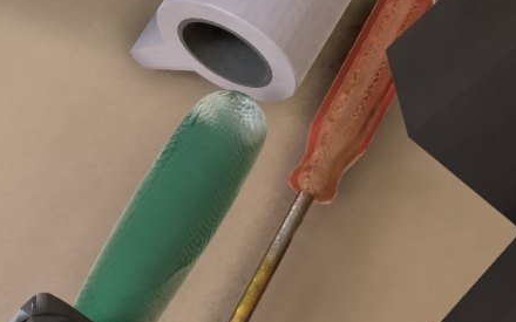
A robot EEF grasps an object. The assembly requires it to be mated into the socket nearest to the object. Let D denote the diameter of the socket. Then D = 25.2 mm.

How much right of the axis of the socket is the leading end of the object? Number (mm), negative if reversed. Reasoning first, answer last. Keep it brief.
Leading end at [245, 99], socket at [224, 54]
Gap along the axis ≈ 7.7 mm
Pushed straight in, it lands at [260, 75]
Its miss has a component of 42.2 px right
Scale that way ≈ 3.9 px/mm
Offset = 42.2 / 3.9 = 10.8 mm
Answer: 10.8
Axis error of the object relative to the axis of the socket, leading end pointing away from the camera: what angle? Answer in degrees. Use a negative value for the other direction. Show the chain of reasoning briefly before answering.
If it were straight, the object would be seen about 67° from end-on
It's seen about 62° from end-on
Its back end leans 67 - 62 = 5° closer to the camera, so its leading end points farther from the camera
Answer: 5
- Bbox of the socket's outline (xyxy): [182, 21, 266, 84]
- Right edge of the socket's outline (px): [266, 79]
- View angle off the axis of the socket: 66°
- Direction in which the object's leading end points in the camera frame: [0.53, -0.80, 0.30]
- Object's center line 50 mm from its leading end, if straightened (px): [143, 264]
